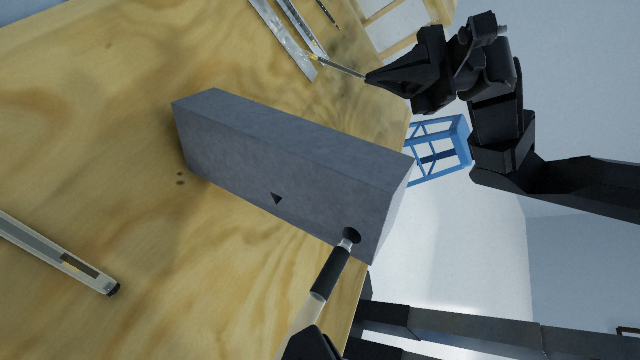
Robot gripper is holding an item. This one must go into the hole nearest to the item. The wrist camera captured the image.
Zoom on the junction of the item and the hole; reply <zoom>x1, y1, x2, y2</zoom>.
<zoom>290, 210, 390, 310</zoom>
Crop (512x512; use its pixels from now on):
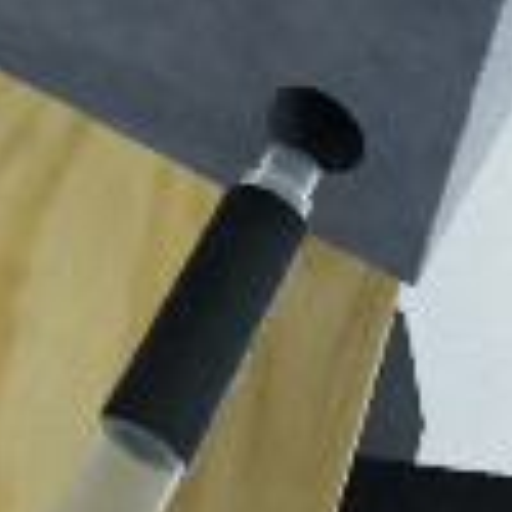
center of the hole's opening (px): [314, 129]
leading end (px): [293, 163]
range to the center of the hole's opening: 17.2 cm
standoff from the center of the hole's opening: 1 mm
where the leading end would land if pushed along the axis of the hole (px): [298, 156]
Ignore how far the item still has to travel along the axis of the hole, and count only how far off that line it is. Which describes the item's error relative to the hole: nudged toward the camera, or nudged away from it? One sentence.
It's nudged away from the camera.
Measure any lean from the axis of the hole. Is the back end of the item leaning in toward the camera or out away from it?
away
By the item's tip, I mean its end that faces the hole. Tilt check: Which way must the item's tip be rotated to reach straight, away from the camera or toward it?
The tip must be rotated 10° away from the camera.
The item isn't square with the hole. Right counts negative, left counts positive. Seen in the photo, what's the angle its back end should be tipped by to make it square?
6°
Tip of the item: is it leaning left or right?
Left.
